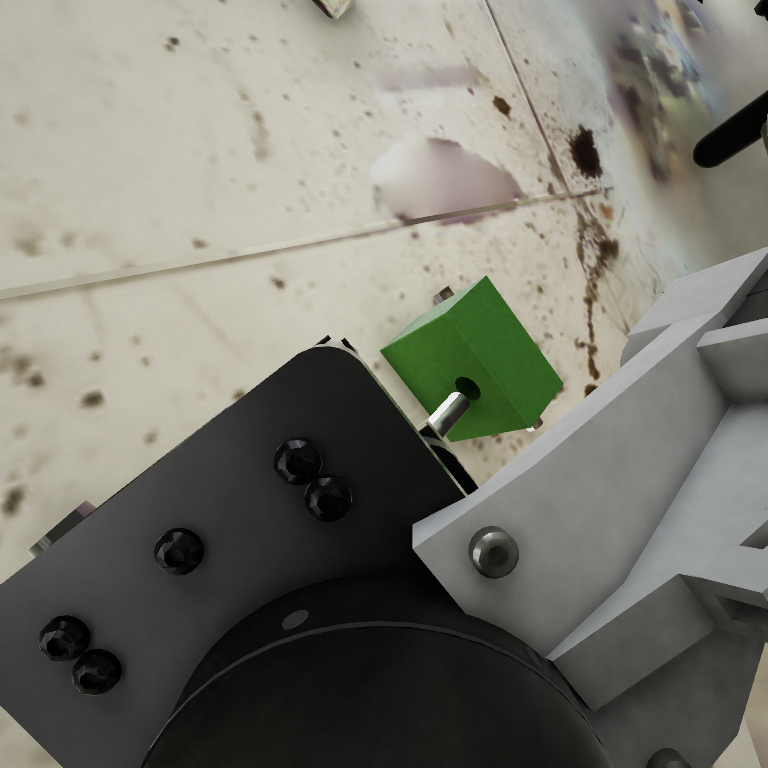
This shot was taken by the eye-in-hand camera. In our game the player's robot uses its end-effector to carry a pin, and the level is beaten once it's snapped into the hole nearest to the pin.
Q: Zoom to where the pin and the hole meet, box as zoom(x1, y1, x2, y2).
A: zoom(410, 360, 510, 460)
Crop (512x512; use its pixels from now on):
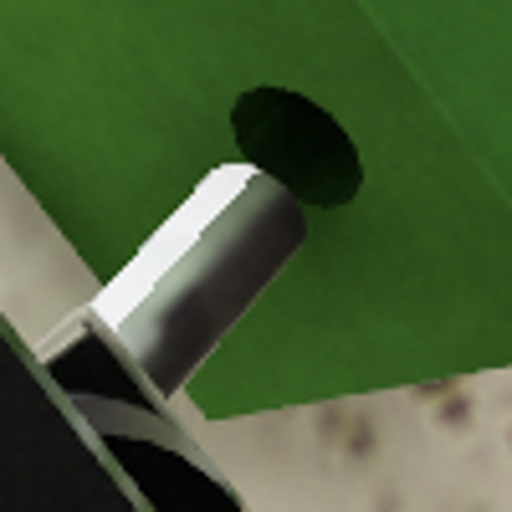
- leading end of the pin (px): (256, 210)
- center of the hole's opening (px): (295, 147)
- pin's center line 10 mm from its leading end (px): (189, 285)
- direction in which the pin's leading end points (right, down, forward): [0.60, -0.56, 0.57]
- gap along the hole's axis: 1.5 mm
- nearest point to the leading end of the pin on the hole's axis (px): (285, 158)
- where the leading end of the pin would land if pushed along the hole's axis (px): (266, 199)
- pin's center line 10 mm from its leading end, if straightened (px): (186, 289)
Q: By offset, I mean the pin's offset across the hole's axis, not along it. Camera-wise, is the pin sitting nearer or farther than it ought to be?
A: farther
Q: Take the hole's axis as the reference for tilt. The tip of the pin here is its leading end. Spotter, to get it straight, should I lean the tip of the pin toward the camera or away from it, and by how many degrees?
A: Toward the camera, 4°
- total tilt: 4°
